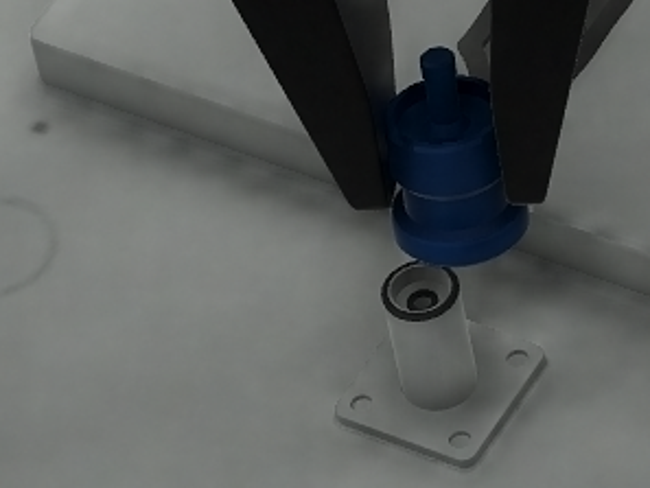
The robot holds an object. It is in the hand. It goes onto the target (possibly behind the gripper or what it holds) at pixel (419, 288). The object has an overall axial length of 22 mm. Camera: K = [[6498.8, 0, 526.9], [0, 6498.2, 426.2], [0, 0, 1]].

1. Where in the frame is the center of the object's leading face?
(462, 227)
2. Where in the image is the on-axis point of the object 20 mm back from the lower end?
(438, 74)
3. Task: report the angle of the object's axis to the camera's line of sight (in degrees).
53°
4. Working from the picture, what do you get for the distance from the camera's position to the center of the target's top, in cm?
68.9 cm
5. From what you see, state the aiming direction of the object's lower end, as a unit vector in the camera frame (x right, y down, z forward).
[0.12, 0.77, 0.63]
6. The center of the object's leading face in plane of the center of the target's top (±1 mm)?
no
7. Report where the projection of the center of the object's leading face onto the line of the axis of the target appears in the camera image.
(406, 225)
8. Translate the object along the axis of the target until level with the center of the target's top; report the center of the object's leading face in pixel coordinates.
(474, 290)
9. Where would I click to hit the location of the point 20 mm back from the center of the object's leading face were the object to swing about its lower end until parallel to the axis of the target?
(435, 99)
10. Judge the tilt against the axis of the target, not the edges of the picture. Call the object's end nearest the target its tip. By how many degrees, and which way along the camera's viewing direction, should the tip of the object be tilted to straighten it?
11° away from the camera
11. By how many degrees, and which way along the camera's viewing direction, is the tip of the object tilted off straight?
11° toward the camera
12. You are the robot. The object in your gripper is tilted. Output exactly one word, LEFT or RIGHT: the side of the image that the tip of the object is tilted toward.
LEFT
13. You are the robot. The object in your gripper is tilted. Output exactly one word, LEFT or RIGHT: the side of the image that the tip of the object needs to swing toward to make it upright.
RIGHT
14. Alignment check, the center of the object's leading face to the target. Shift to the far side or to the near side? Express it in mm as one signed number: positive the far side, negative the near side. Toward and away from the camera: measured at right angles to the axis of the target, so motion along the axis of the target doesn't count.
1.9
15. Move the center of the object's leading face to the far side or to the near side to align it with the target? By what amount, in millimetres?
far side, 1.9 mm
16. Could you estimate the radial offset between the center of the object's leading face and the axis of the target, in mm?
6.0 mm
